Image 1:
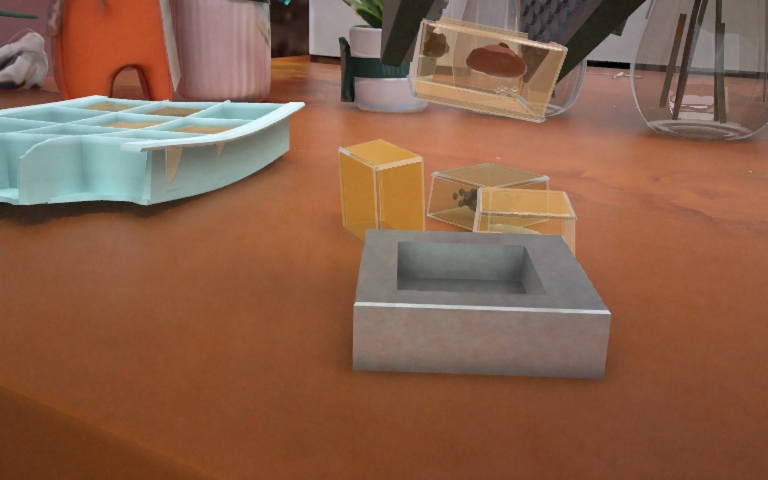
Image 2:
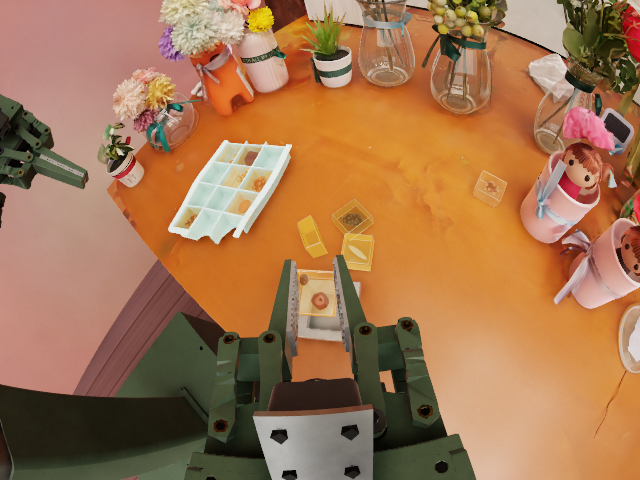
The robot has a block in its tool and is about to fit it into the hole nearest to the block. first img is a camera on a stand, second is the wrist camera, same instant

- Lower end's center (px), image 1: x=470, y=100
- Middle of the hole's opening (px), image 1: x=466, y=265
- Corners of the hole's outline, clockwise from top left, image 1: x=397, y=241, x=524, y=245, x=547, y=294, x=396, y=289
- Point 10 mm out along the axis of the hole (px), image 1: x=468, y=224
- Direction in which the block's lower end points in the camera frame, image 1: [-0.19, 0.93, 0.31]
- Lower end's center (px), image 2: x=316, y=296
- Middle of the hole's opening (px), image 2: x=326, y=310
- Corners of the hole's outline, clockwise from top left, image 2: x=311, y=290, x=346, y=292, x=342, y=331, x=306, y=328
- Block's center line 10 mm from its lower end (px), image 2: x=316, y=293
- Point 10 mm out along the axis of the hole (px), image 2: x=324, y=308
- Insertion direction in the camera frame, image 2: [0.20, 0.42, 0.89]
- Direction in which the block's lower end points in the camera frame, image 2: [0.04, 0.40, 0.92]
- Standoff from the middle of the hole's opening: 37 mm
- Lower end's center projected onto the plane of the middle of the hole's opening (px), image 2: x=325, y=306
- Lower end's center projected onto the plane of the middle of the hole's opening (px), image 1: x=460, y=260
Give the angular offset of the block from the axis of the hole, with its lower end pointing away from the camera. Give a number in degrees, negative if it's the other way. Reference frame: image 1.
0
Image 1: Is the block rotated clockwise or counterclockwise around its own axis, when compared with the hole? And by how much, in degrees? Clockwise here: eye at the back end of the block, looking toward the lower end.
2 degrees counterclockwise
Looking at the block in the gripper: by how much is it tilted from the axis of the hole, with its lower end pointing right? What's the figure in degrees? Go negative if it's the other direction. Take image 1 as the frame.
-9
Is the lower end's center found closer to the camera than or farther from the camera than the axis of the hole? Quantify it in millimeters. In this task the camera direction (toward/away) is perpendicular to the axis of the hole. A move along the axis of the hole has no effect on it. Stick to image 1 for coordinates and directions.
4 mm farther
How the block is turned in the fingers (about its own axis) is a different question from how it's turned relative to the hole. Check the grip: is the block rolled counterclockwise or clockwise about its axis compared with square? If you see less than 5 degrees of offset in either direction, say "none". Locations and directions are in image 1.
Clockwise
